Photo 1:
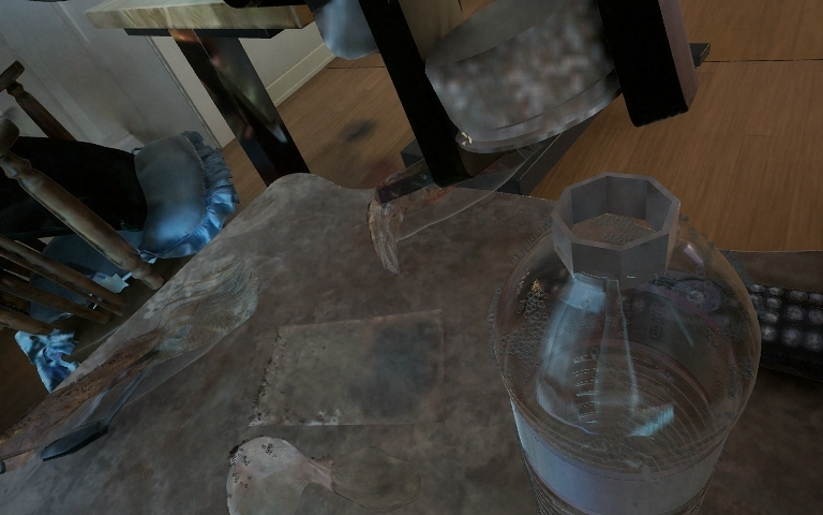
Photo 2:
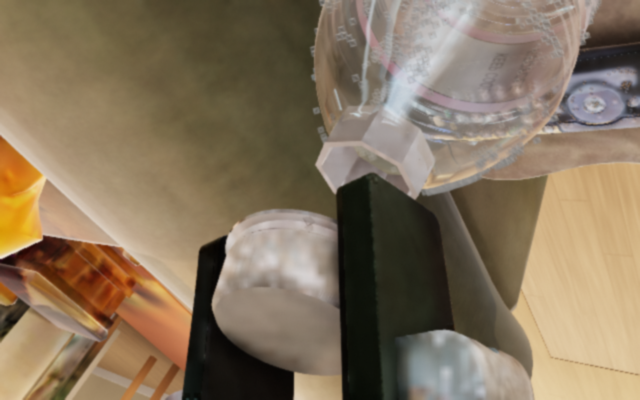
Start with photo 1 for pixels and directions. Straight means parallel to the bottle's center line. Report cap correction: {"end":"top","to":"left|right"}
{"end":"top","to":"right"}
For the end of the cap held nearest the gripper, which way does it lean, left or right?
left
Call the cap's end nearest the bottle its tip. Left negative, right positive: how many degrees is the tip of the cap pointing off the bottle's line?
14°
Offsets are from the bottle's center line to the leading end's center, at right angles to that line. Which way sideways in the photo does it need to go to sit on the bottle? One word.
right
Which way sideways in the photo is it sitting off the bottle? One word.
left
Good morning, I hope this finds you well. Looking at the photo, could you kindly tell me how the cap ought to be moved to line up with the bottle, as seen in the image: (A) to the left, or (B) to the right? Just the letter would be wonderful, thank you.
B
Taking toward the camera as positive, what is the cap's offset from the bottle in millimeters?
6.8 mm
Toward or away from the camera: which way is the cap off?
Toward the camera
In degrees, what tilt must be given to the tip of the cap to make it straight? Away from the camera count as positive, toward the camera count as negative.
+5°
